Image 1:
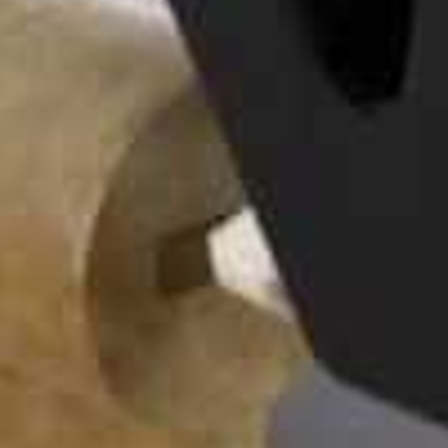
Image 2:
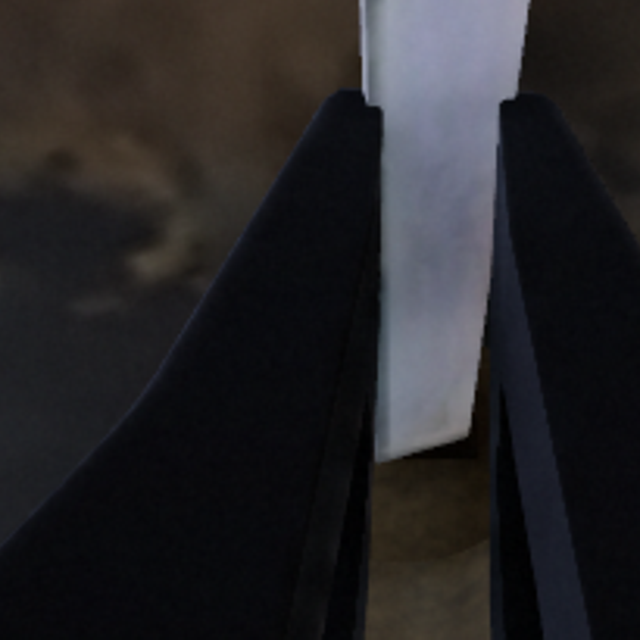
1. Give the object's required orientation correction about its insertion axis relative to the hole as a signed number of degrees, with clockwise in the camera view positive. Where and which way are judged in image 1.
12°
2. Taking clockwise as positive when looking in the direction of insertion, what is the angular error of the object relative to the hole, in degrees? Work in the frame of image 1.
-12°
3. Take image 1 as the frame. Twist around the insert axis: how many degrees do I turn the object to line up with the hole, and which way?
12°, clockwise
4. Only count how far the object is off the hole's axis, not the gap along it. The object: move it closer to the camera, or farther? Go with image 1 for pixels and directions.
Farther
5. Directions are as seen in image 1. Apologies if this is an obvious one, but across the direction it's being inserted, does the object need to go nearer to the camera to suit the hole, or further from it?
further
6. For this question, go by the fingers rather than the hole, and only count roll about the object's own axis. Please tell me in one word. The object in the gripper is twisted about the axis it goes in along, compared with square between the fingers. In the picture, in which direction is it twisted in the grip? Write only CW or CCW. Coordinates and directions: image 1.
CCW
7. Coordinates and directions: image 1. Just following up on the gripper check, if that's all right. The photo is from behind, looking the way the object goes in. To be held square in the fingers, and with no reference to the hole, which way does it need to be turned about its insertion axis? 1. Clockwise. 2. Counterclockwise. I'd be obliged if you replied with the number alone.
1
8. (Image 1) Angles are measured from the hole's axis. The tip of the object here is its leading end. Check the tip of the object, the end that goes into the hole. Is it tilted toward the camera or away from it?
Away from it
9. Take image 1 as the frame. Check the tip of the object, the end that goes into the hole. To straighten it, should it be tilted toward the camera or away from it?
Toward the camera
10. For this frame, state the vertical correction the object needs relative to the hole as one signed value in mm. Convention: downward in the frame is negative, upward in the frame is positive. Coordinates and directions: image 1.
-1.1 mm
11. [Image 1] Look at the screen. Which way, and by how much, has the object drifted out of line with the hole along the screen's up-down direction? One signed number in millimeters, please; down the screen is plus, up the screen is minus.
-1.1 mm
